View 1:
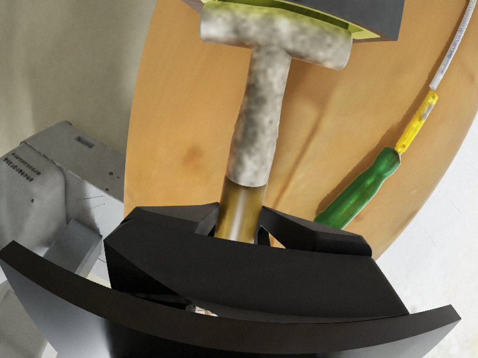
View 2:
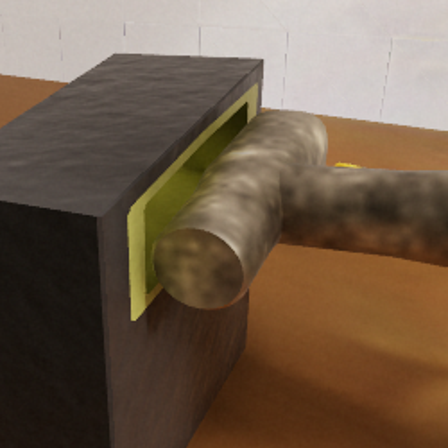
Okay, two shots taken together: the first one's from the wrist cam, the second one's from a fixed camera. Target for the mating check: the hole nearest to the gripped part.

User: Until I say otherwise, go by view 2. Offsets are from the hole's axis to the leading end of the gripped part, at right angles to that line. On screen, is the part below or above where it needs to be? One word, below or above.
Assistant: below

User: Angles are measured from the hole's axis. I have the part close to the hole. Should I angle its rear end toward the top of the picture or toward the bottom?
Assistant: Bottom

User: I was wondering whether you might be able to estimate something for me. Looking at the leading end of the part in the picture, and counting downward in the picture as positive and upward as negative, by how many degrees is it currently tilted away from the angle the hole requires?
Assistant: +3°

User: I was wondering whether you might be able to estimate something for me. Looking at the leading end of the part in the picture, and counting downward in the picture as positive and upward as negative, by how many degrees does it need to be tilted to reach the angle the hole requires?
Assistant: -3°

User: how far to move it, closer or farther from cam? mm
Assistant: farther, 2.6 mm
